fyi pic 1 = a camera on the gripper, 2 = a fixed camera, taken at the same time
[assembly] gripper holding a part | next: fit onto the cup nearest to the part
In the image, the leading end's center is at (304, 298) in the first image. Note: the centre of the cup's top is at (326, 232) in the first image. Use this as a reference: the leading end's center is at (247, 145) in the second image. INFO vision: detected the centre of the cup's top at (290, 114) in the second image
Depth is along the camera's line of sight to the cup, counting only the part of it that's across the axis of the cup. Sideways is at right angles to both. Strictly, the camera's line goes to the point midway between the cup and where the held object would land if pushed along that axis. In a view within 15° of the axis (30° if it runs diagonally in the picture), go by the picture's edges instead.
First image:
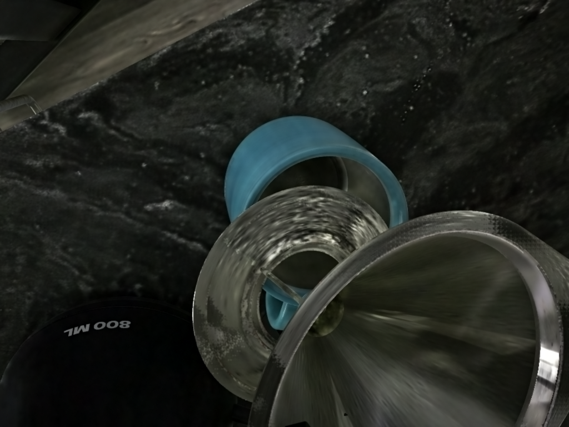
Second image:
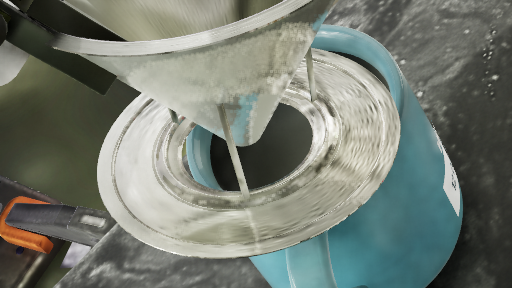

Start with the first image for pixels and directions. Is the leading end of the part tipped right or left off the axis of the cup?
left
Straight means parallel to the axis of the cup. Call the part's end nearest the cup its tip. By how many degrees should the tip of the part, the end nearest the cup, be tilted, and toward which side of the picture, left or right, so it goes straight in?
16° to the right
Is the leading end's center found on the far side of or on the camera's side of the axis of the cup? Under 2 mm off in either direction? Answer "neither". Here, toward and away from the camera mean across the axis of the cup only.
far side
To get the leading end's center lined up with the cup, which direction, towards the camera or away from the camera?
towards
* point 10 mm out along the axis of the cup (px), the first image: (332, 240)
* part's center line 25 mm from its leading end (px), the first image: (333, 320)
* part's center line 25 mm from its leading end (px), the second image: (231, 86)
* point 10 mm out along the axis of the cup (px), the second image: (280, 97)
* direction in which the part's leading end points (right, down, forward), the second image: [0.19, 0.73, 0.66]
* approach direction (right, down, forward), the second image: [0.38, 0.55, 0.75]
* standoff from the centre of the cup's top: 20.0 mm
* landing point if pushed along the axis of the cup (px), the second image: (270, 177)
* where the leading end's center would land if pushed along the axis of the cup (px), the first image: (295, 276)
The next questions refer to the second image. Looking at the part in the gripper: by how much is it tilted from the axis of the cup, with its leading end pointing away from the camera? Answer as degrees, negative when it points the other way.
-6
